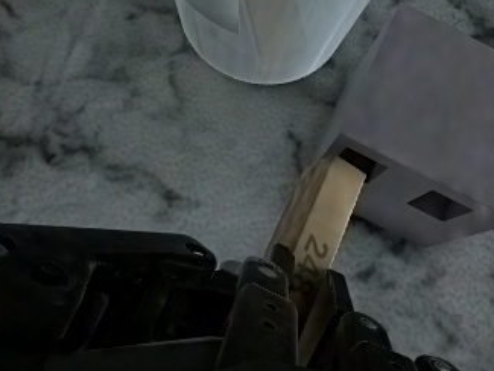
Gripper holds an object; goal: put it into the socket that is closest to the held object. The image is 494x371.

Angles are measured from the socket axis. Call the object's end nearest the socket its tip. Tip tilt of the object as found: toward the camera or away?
As found, the tip is tilted 6° away from the camera.
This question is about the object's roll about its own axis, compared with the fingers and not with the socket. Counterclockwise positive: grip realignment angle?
+14°
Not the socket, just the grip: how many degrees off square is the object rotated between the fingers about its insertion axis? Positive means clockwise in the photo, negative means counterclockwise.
14°
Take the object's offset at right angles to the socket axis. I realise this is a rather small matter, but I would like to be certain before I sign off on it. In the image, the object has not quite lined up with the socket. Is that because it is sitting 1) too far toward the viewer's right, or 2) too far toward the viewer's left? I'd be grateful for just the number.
2
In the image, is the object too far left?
Yes
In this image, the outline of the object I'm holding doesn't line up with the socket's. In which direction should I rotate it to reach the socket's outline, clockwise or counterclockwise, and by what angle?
Counterclockwise, 15°.
